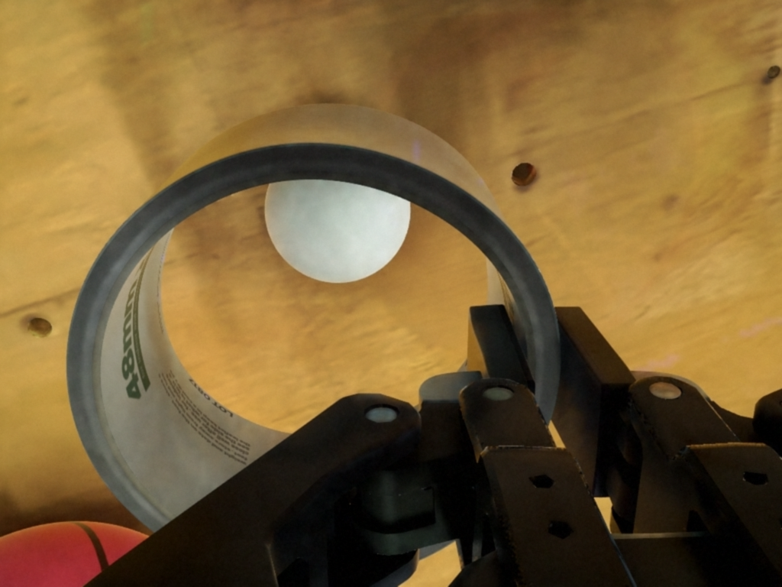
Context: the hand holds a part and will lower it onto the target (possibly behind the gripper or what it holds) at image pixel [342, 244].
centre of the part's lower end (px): (322, 291)
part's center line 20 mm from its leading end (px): (318, 323)
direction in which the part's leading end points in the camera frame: [-0.03, -0.35, 0.94]
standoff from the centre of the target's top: 16.9 mm
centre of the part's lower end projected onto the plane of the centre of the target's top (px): (319, 256)

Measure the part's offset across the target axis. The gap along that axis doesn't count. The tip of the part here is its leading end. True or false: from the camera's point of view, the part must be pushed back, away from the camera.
False

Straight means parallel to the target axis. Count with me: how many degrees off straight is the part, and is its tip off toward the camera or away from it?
12 degrees, away from the camera.

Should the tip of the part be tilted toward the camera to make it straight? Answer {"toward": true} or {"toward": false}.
{"toward": true}

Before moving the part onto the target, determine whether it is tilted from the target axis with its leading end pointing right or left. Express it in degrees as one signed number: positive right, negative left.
+4
